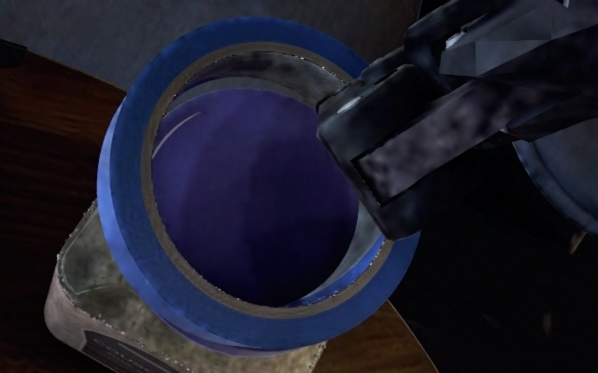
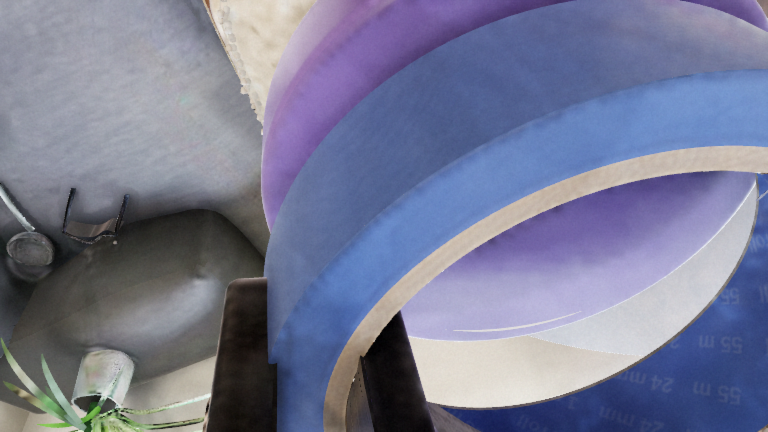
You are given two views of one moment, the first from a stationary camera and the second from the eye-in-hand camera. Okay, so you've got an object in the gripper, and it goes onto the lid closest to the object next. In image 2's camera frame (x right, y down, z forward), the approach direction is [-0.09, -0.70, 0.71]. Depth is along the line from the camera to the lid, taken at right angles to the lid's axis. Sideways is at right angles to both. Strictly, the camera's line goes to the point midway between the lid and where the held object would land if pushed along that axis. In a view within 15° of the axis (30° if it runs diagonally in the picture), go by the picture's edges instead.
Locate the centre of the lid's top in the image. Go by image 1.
[265, 211]
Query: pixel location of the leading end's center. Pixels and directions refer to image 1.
[254, 190]
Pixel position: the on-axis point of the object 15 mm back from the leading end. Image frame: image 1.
[271, 181]
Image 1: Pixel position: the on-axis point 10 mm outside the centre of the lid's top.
[275, 202]
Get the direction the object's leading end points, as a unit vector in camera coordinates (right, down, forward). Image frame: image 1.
[-0.40, 0.18, 0.90]
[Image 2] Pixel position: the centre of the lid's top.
[517, 203]
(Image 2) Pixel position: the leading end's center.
[545, 279]
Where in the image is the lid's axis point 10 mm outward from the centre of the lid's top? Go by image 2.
[532, 243]
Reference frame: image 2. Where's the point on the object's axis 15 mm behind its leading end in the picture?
[581, 345]
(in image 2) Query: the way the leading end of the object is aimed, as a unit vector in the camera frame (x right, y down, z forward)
[-0.15, -0.60, 0.78]
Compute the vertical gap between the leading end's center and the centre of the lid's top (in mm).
12.0
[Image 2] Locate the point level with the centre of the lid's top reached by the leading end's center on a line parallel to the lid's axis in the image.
[527, 230]
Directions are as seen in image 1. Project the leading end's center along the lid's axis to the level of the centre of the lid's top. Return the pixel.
[243, 201]
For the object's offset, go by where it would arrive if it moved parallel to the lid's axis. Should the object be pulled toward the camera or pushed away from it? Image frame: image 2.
pulled
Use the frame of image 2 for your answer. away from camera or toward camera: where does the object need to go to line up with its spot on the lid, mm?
toward camera, 8.3 mm
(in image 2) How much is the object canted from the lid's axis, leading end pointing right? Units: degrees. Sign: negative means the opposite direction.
-6
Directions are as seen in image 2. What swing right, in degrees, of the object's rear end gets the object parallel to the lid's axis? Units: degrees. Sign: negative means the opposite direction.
-6
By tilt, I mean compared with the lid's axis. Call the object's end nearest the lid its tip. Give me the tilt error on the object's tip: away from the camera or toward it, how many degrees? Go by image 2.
Away from the camera, 5°
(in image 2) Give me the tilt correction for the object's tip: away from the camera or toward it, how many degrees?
Toward the camera, 5°
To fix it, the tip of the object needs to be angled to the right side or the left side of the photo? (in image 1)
It needs to be angled to the right side.
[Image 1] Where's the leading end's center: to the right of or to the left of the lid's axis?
Left
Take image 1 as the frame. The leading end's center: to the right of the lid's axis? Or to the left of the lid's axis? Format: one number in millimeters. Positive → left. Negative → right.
7.9
